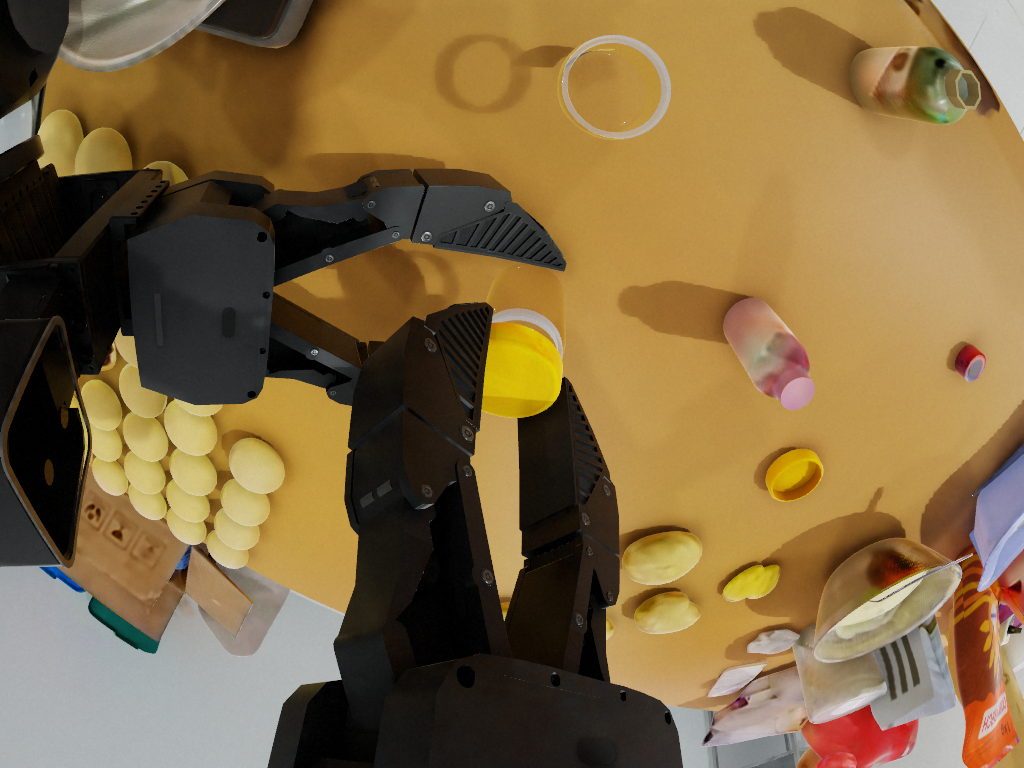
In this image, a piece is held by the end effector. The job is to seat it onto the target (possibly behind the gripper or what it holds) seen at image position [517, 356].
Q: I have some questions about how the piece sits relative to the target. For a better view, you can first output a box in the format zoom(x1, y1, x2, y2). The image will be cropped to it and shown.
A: zoom(420, 240, 630, 450)
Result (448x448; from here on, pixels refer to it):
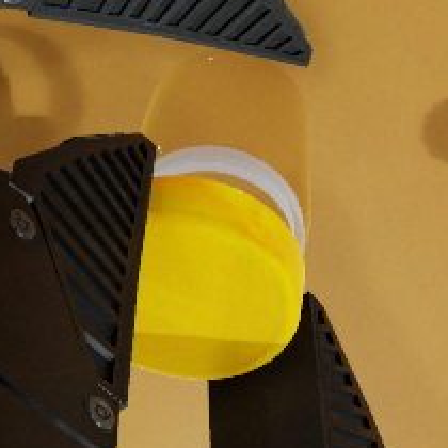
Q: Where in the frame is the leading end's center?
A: [190, 261]
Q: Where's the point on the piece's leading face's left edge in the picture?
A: [77, 239]
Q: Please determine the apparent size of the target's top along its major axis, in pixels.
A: 192 px
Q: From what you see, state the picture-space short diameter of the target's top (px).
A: 164 px
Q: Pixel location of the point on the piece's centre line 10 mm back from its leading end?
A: [181, 299]
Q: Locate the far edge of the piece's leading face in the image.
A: [178, 336]
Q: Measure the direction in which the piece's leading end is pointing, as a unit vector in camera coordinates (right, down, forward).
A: [0.16, -0.72, 0.68]
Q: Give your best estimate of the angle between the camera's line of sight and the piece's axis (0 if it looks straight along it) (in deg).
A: 45°
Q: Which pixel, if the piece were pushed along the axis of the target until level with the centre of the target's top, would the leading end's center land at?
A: [194, 238]
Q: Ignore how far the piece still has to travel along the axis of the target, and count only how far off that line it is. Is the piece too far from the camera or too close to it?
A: Too close to the camera, by 1.7 mm.
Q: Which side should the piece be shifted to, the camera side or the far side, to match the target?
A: The far side, 1.7 mm.
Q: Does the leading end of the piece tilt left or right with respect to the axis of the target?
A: right
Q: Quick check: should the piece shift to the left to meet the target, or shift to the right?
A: It should shift to the right.
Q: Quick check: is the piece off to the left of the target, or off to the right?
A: It's off to the left.
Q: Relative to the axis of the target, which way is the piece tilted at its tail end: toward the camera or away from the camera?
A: away
